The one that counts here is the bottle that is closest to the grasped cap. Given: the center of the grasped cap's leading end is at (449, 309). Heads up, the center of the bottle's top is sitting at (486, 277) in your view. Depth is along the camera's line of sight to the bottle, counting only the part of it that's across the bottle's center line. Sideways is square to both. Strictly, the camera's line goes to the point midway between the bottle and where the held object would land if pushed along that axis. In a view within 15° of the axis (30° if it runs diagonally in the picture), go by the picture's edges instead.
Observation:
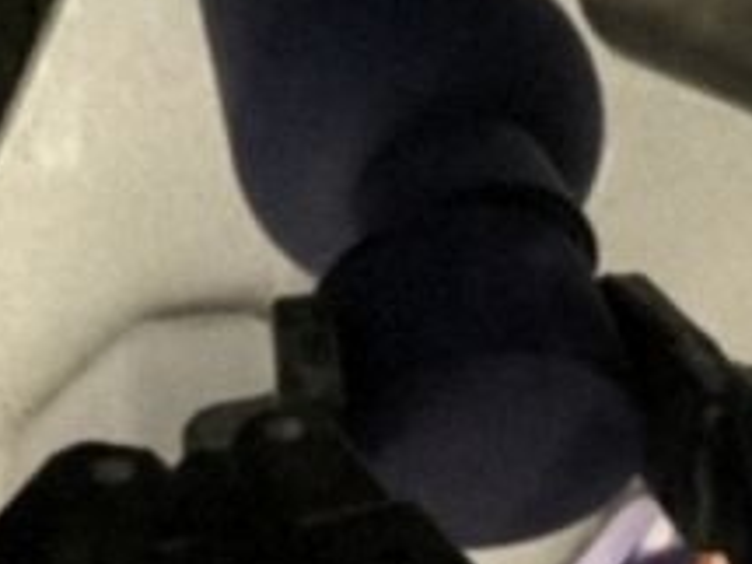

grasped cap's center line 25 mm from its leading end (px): (484, 447)
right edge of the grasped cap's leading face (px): (590, 264)
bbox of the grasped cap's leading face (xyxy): [308, 202, 594, 401]
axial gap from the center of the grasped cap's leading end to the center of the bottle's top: 12 mm
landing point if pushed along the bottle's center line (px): (429, 262)
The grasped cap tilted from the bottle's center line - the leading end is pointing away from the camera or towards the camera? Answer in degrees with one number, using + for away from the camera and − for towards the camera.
-5
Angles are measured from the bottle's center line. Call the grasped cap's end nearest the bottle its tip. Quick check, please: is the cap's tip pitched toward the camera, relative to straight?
Yes
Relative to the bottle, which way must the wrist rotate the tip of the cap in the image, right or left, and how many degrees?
Left, 7 degrees
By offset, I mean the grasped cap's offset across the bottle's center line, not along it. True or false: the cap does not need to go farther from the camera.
False
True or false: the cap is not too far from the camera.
True
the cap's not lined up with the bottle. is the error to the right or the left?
to the left
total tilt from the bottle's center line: 9°
